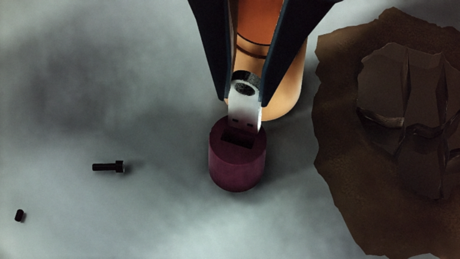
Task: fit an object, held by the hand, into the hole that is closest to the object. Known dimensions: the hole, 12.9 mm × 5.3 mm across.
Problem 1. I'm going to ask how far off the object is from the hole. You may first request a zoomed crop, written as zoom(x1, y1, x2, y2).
zoom(180, 60, 290, 170)
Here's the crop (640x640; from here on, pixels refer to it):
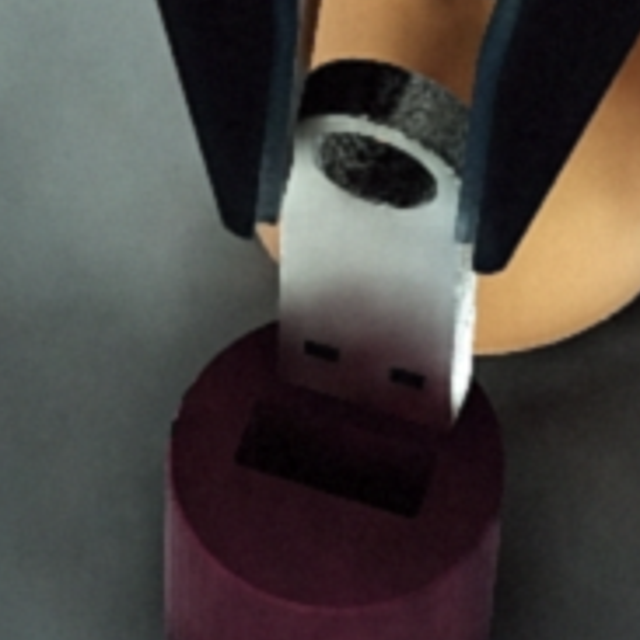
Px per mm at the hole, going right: 15.0
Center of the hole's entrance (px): (336, 458)

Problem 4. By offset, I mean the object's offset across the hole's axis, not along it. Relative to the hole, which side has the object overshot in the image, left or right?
Right

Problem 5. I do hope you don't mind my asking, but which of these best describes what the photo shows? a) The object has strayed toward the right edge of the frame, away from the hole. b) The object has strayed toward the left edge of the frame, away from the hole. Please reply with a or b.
a
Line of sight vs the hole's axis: 26°

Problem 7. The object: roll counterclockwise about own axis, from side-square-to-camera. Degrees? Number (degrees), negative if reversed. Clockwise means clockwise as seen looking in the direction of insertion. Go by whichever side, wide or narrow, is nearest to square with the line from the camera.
-17
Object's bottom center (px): (373, 379)

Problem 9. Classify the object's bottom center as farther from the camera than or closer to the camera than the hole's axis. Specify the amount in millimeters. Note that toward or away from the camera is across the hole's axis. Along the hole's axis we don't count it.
5 mm farther

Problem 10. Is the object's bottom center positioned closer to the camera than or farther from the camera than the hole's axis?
Farther
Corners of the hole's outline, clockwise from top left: (258, 396), (440, 453), (415, 520), (232, 462)

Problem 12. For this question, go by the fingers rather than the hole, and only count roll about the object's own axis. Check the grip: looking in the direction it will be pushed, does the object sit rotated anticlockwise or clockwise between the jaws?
It sits rotated clockwise between the jaws.
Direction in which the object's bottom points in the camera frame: [-0.01, 0.46, 0.89]

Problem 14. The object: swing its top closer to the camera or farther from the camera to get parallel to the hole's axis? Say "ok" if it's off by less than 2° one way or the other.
ok
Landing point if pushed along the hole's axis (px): (372, 390)
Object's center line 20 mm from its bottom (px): (380, 237)
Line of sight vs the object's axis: 28°
